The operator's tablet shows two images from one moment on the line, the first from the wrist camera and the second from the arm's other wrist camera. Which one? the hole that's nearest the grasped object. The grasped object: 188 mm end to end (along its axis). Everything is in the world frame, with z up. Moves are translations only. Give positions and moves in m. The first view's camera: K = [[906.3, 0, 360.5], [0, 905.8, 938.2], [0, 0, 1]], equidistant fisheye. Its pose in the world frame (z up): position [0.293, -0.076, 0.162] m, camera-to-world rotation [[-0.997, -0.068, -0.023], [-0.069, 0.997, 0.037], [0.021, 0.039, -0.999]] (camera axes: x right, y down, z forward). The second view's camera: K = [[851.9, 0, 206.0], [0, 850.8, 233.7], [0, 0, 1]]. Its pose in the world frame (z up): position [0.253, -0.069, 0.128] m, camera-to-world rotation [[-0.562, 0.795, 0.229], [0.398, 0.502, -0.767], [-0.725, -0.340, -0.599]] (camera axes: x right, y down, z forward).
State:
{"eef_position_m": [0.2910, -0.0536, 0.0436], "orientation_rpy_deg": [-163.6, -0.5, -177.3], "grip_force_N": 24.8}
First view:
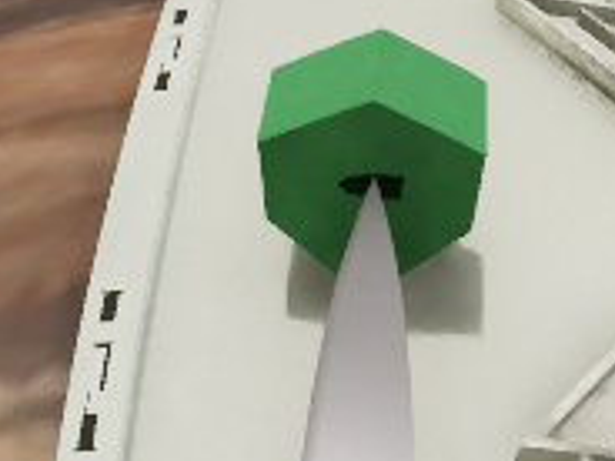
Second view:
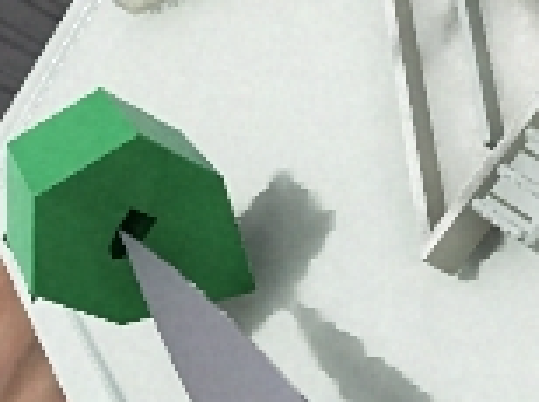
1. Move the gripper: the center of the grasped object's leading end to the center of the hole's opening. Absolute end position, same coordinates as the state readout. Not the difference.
[0.2916, -0.0540, 0.0412]
